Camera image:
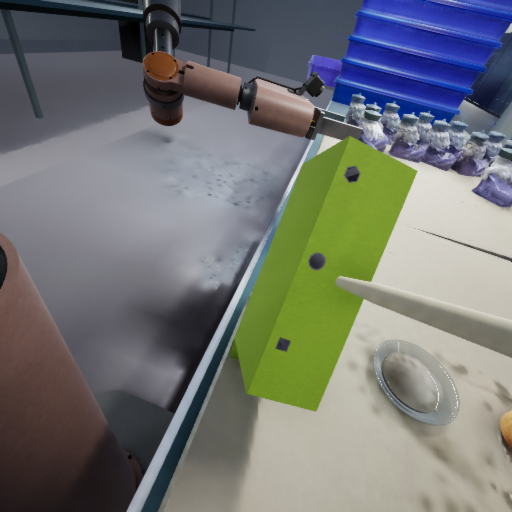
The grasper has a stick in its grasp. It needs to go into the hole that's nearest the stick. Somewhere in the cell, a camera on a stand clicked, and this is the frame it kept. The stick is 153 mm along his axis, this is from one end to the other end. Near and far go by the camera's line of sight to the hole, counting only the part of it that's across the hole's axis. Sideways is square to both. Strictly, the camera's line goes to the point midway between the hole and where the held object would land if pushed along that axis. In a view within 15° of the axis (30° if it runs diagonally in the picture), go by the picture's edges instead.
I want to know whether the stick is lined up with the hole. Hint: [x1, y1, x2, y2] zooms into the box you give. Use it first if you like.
[260, 220, 390, 350]
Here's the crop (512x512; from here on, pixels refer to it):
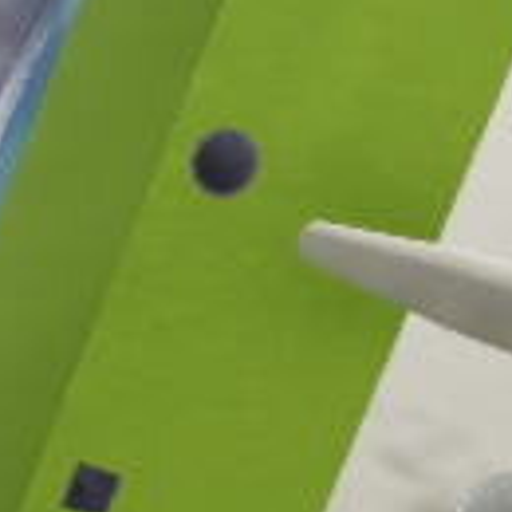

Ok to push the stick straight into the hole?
No. Swing the stick's rear end 4 deg down in the image, pivoting on its leading end. Shift the stick 3 mm up in the image and 1 mm towards the camera. Then guide it straight in.

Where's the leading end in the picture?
[314, 242]

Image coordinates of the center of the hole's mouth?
[224, 163]

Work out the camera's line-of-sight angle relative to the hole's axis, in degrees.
24 deg

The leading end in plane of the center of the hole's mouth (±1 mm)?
No

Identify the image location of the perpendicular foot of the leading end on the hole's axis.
[315, 199]

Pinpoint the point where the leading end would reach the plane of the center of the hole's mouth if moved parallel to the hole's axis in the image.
[223, 199]
